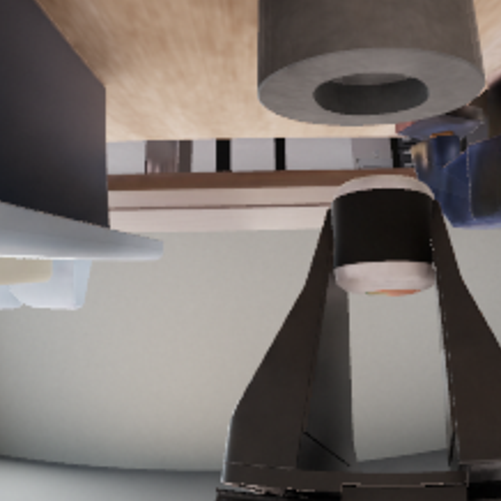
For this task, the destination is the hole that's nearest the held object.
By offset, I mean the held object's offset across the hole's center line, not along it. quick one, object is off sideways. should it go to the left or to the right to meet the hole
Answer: to the left
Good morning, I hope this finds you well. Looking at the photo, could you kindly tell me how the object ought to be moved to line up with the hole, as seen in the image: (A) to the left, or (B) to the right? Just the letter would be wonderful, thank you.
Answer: A
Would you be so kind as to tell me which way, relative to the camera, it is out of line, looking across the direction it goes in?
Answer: Away from the camera
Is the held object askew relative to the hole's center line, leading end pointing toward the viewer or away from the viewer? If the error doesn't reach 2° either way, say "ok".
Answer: Away
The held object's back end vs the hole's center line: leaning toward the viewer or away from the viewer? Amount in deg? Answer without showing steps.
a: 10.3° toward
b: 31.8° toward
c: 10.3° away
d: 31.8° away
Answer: a
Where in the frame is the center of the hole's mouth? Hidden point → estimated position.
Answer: (371, 96)
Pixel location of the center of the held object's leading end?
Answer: (383, 186)
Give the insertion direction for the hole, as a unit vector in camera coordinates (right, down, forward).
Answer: [-0.05, -0.99, 0.16]
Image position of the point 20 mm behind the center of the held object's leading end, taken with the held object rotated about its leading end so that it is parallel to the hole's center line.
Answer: (387, 248)
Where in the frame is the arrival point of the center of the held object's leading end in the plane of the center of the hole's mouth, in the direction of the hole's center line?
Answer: (378, 107)
